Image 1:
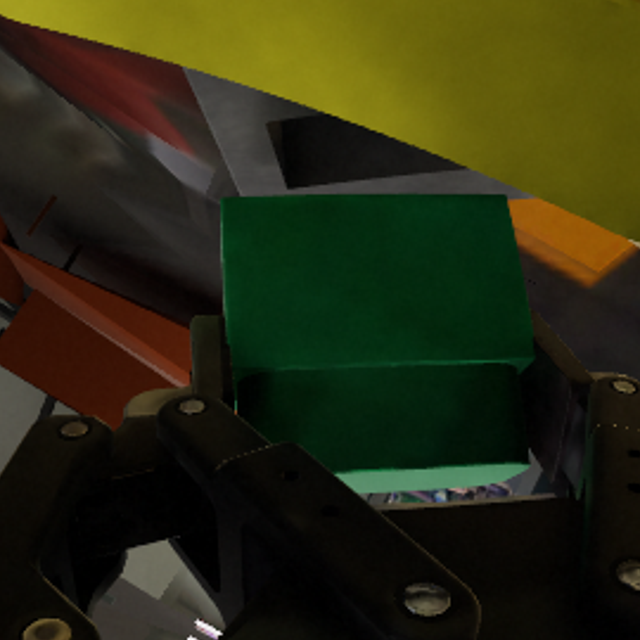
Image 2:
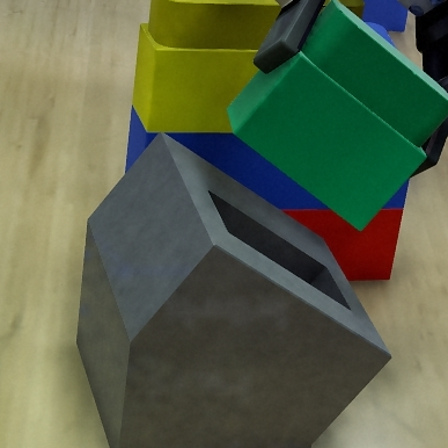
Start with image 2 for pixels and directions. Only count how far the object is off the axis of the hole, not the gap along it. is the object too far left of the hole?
yes

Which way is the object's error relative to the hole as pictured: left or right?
Left
